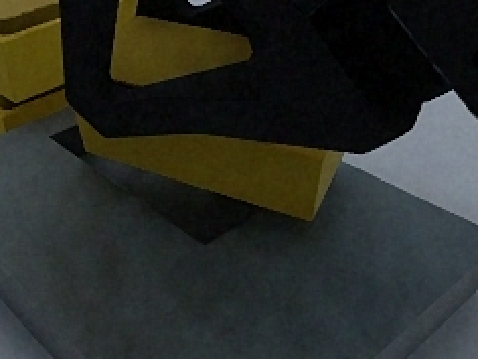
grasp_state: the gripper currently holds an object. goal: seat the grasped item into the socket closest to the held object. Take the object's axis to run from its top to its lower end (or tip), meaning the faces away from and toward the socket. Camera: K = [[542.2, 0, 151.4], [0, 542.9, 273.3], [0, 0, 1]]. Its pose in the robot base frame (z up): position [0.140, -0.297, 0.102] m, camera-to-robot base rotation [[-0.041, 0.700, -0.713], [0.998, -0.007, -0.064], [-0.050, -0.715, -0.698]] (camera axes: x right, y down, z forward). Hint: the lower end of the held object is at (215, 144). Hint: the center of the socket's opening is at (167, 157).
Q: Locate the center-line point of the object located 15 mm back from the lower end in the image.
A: (214, 97)
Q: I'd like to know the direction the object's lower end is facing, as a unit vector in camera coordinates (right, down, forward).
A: [0.11, 0.58, 0.81]
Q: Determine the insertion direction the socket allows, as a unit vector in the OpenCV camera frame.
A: [0.05, 0.71, 0.70]
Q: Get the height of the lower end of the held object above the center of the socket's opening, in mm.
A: 6.6
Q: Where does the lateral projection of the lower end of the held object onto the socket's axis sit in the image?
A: (166, 137)
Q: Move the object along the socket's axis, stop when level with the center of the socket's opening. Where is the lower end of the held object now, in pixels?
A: (214, 165)
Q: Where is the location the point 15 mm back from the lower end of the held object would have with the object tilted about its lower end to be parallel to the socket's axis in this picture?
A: (217, 91)
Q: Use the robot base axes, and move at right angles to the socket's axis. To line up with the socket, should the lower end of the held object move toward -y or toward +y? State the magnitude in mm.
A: 13.1 mm -y
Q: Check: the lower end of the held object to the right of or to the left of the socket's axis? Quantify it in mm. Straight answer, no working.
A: 13.2 mm right
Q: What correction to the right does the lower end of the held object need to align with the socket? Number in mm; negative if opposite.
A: -13.2
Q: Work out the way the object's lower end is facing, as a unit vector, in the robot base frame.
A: [-0.18, 0.06, -0.98]
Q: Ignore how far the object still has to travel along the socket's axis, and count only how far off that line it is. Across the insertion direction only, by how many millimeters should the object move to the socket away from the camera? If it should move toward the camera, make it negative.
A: +4.3 mm
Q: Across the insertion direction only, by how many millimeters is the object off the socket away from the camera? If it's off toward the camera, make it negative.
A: -4.3 mm
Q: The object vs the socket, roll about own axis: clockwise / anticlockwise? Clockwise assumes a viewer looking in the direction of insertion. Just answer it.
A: Anticlockwise
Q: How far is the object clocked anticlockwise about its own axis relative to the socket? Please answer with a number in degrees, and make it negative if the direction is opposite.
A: +20
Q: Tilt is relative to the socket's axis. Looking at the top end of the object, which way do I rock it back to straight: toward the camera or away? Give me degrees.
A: Away from the camera, 10°
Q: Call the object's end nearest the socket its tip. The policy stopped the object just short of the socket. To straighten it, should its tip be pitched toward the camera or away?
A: Its tip should be pitched toward the camera.
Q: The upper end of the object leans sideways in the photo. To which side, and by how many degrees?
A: Left, 3°
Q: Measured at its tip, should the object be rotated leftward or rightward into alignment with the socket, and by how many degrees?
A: Leftward, 3°
